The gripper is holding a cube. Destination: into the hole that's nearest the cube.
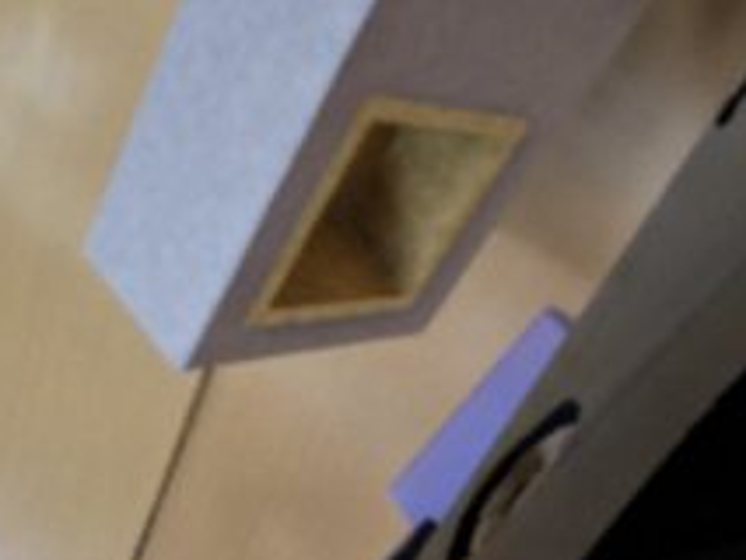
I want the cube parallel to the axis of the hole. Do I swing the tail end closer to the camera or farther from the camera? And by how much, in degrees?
11° farther
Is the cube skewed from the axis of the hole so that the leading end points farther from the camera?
yes
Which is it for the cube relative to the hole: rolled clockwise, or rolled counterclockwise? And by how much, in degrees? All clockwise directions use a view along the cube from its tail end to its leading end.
13° clockwise
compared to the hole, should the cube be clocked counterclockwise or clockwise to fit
counterclockwise
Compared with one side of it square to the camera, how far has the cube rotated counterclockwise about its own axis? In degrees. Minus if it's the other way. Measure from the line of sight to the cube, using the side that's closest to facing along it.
19
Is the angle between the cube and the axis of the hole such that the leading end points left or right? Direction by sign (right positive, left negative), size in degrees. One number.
2
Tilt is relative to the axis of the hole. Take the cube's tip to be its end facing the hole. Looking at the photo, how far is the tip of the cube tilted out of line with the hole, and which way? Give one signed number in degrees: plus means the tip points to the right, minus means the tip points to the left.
2°
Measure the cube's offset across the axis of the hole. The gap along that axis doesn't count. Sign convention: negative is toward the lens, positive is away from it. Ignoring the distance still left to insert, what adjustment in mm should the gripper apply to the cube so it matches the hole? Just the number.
8.3
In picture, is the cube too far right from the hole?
No
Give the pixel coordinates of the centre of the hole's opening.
[391, 221]
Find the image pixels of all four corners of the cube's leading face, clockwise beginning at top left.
[545, 300], [650, 346], [509, 499], [382, 490]
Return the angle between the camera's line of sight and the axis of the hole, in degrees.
61
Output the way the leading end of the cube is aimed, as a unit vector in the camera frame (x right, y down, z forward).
[-0.57, -0.71, 0.42]
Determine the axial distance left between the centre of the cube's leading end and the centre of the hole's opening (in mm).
36.9
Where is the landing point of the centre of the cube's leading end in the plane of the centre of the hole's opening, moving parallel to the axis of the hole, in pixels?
[349, 217]
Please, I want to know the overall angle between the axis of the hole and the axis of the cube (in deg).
11
